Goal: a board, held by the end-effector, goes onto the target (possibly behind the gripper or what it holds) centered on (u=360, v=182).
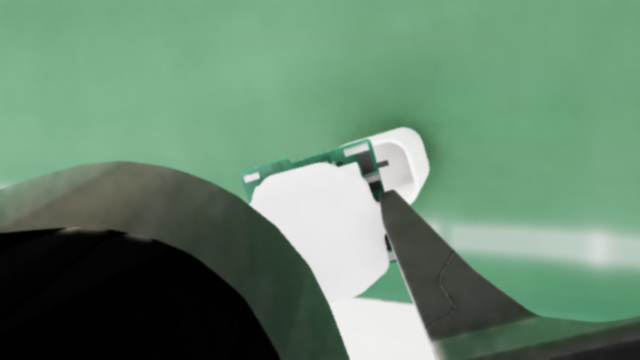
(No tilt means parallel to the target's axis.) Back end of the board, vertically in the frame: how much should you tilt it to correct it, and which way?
7°, up
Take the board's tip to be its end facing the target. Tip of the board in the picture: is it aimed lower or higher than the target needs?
higher
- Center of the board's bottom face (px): (323, 220)
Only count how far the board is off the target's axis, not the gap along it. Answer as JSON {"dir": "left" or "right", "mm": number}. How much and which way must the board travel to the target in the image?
{"dir": "left", "mm": 3.3}
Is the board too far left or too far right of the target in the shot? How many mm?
Right, 3.3 mm
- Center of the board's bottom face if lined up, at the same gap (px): (312, 226)
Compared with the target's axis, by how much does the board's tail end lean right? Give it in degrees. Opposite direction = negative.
13
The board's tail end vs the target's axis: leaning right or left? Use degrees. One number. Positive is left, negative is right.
-13
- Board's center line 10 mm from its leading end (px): (321, 235)
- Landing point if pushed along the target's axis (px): (369, 177)
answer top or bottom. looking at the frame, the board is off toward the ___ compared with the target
top
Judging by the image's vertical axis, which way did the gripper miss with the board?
Up
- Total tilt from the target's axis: 14 degrees
